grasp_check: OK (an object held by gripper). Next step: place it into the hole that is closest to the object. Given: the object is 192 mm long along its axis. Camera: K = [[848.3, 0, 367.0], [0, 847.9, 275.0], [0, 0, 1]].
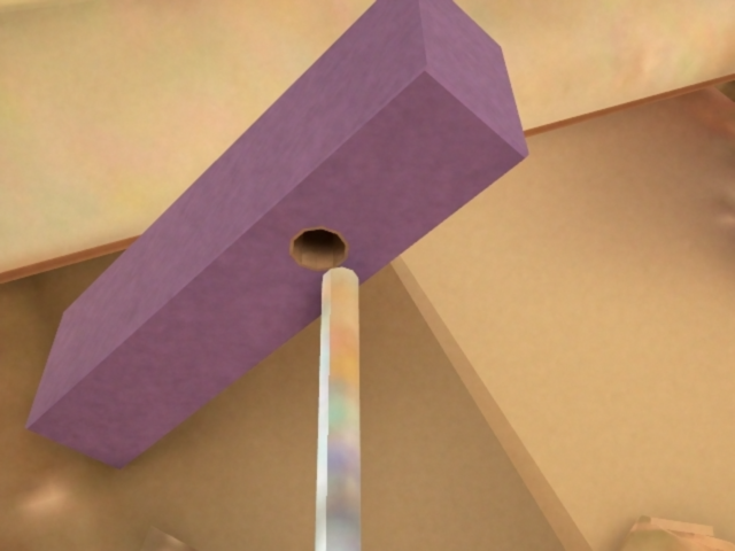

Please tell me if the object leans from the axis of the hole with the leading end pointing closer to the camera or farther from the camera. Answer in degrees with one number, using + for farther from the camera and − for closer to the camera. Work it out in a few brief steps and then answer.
If it were straight, the object would be seen about 44° from end-on
It's seen about 42° from end-on
Its rear end leans 44 - 42 = 2° closer to the camera, so its leading end points farther from the camera
Final answer: 2

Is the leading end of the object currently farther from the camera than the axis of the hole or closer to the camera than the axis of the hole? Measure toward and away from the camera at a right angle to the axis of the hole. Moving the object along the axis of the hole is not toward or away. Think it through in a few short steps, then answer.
Leading end at (340, 274), hole at (319, 249)
Gap along the axis ≈ 1.9 mm
Pushed straight in, it lands at (340, 267)
Its miss has a component of 17.5 px farther from the camera
Scale that way ≈ 4.1 px/mm
Offset = 17.5 / 4.1 = 4.3 mm
Final answer: farther

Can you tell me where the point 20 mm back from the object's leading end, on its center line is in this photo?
(339, 356)

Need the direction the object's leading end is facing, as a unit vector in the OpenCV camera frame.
[-0.02, -0.67, 0.74]
